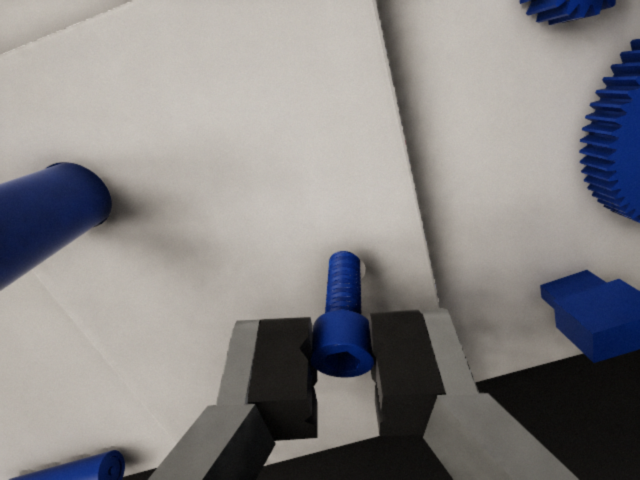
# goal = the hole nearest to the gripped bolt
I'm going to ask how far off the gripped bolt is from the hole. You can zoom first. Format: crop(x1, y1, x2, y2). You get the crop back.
crop(200, 140, 450, 390)
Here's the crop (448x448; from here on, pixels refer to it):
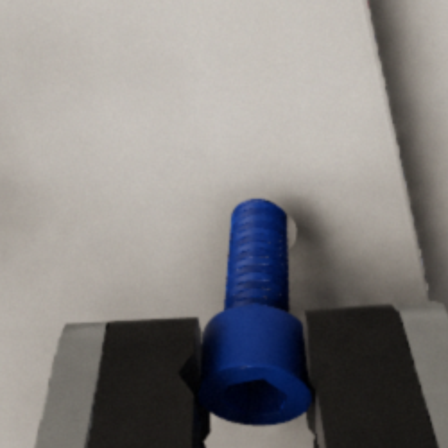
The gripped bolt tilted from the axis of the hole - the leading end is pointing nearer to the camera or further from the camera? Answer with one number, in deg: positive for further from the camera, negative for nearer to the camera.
-13
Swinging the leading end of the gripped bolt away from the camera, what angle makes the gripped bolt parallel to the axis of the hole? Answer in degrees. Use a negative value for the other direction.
13
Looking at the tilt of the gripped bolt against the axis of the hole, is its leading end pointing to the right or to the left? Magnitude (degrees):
Right, 11 degrees
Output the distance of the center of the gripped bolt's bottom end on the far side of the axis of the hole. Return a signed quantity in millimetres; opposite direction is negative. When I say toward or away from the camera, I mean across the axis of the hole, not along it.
-7.2
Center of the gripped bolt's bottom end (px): (259, 217)
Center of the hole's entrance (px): (267, 234)
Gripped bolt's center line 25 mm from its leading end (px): (254, 371)
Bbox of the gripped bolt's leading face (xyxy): [231, 196, 287, 237]
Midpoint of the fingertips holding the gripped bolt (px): (251, 332)
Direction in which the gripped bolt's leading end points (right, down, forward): [0.07, -0.65, 0.76]
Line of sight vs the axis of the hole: 31 degrees
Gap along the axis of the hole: 6.8 mm
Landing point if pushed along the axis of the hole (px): (253, 196)
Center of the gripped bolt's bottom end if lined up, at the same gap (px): (273, 257)
